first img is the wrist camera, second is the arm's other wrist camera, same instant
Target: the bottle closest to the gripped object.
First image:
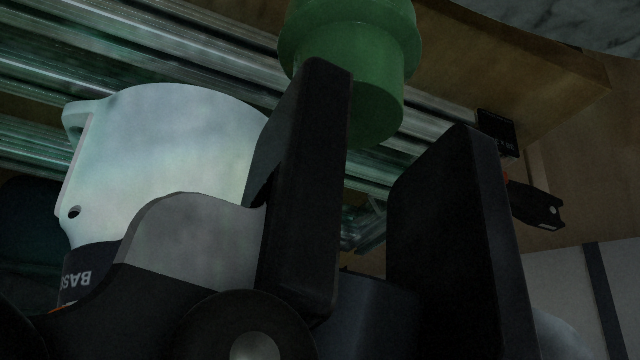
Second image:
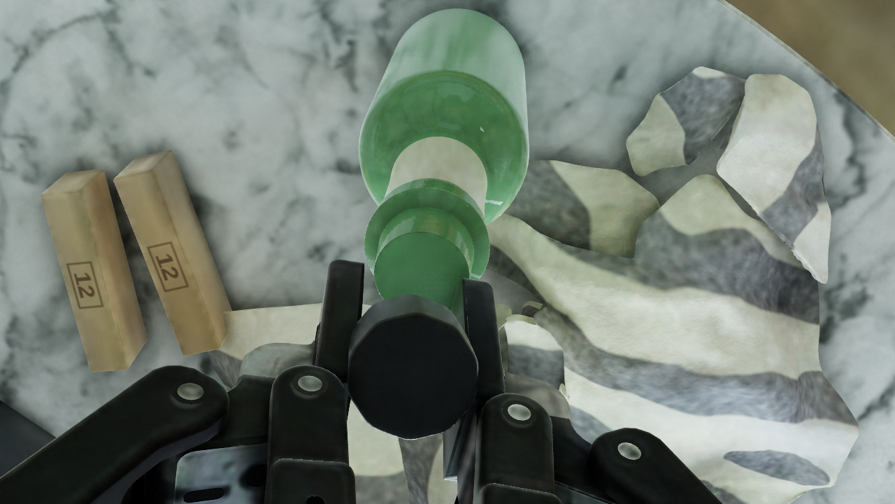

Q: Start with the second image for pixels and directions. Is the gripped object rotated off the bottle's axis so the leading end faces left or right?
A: left
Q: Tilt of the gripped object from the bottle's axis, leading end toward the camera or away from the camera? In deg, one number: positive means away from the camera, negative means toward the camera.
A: 13.2
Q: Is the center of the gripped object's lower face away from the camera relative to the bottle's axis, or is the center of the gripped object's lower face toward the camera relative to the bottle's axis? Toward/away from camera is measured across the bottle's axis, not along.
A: away
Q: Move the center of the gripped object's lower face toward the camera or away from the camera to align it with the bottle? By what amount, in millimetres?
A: 1.7 mm toward
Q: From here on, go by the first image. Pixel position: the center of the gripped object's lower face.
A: [345, 282]
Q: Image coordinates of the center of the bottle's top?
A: [346, 118]
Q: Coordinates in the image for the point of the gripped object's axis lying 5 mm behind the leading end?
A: [337, 318]
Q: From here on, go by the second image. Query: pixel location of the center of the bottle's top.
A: [421, 276]
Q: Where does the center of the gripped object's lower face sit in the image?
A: [408, 354]
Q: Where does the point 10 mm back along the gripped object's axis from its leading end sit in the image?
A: [410, 370]
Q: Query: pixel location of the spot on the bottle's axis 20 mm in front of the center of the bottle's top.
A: [413, 319]
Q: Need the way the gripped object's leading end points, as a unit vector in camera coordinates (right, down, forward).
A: [-0.08, -0.19, 0.98]
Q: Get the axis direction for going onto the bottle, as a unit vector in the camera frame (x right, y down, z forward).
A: [0.05, -0.39, 0.92]
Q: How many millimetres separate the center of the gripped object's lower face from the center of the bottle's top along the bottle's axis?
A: 30.6 mm
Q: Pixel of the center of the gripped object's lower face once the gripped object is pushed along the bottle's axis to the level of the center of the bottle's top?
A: [421, 283]
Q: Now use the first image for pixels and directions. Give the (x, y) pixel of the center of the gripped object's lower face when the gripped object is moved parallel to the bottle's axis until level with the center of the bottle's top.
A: [349, 113]
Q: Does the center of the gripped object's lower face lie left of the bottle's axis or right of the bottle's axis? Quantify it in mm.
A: 0.6 mm right
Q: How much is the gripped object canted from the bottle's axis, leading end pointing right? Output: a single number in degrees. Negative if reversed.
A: 10.6
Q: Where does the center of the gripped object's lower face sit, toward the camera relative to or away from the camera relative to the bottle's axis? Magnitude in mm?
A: 1.6 mm toward
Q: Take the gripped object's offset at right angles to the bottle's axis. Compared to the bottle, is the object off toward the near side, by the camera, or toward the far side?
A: Toward the near side, 1.6 mm.
